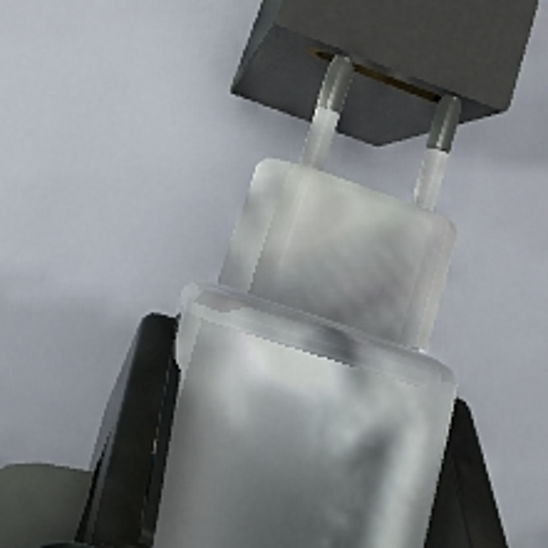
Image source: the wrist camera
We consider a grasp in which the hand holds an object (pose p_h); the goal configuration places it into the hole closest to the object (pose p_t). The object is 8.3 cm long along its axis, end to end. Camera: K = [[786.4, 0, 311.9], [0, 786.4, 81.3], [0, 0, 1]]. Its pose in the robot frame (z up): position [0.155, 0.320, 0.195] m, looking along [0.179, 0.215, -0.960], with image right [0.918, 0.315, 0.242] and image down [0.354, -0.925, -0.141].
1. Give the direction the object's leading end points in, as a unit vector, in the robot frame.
[-0.01, 1.00, -0.02]
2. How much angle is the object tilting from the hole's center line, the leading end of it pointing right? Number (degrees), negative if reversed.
-0.9
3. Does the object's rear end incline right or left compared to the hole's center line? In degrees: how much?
right, 0.9 degrees
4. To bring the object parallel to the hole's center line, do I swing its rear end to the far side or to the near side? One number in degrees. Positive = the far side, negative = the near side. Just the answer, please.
+0.9
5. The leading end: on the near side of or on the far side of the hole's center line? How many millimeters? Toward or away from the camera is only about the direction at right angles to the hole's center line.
near side, 6.3 mm
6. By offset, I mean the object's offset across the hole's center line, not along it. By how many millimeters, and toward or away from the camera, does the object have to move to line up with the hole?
6.3 mm away from the camera.
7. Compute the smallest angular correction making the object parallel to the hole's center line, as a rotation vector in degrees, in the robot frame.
[1, 0, -1]
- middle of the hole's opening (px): [382, 77]
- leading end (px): [399, 76]
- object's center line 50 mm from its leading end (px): [302, 399]
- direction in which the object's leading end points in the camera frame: [0.30, -0.93, 0.23]
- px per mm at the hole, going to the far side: 1.5
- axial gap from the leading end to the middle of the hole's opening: 0.5 mm
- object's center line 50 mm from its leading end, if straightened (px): [298, 397]
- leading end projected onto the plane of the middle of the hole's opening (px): [400, 73]
